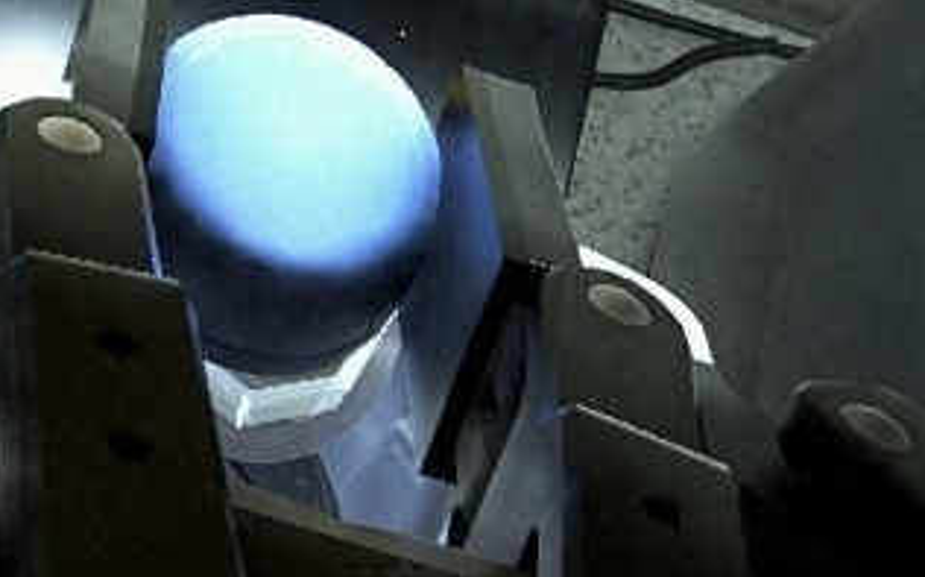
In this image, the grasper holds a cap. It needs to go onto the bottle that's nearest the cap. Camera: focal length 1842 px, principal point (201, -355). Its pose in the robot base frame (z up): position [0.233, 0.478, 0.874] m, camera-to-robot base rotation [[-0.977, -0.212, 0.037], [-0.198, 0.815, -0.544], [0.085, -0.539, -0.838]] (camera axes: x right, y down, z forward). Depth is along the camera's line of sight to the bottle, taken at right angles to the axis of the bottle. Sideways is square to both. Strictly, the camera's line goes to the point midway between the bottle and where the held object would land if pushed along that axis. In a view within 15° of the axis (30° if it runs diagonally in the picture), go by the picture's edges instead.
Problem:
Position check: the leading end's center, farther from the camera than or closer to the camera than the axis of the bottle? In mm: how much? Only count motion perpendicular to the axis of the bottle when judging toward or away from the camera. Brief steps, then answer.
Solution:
Leading end at (256, 218), bottle at (274, 269)
Gap along the axis ≈ 12.5 mm
Pushed straight on, it lands at (243, 251)
Its miss has a component of 2.2 px farther from the camera
Scale that way ≈ 9.63 px/mm
Offset = 2.2 / 9.63 = 0.2 mm
Answer: Farther, 0.2 mm
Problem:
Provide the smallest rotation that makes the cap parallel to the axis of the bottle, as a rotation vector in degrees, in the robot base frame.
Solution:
[-15, 6, 0]
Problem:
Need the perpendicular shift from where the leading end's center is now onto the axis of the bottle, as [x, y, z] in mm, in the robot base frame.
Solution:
[-3.5, 1.0, 0.0]
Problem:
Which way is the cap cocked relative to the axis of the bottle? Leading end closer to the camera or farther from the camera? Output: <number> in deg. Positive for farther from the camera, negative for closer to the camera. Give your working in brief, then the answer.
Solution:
Leading end at (256, 218)
10 mm back along its center line: (282, 166)
If it were straight, that would be at (268, 188)
The difference has a component of 28.3 px farther from the camera
At about 10.36 px/mm, that's 28.3 / 10.36 = 2.7 mm
Its upper end leans asin(2.7 / 10) = 16° that way, so its leading end points closer to the camera
Answer: -16
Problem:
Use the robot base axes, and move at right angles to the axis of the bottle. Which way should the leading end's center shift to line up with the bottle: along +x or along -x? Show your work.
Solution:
Move right ≈ 3.6 mm, along [-0.97, 0.22, 0.00]
Move farther from the camera ≈ -0.2 mm, along [-0.22, -0.97, 0.00]
x: 3.6 × -0.97 + -0.2 × -0.22 = -3.4 mm
Answer: -x
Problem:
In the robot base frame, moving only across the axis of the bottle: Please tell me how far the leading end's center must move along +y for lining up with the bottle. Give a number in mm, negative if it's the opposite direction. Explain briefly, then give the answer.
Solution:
Move right ≈ 3.6 mm, along [-0.97, 0.22, 0.00]
Move farther from the camera ≈ -0.2 mm, along [-0.22, -0.97, 0.00]
y: 3.6 × 0.22 + -0.2 × -0.97 = 1.0 mm
Answer: 1.0
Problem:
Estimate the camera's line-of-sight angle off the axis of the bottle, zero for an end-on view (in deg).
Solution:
16 degrees
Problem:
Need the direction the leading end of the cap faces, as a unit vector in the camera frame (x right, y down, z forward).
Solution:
[-0.23, 0.71, 0.67]
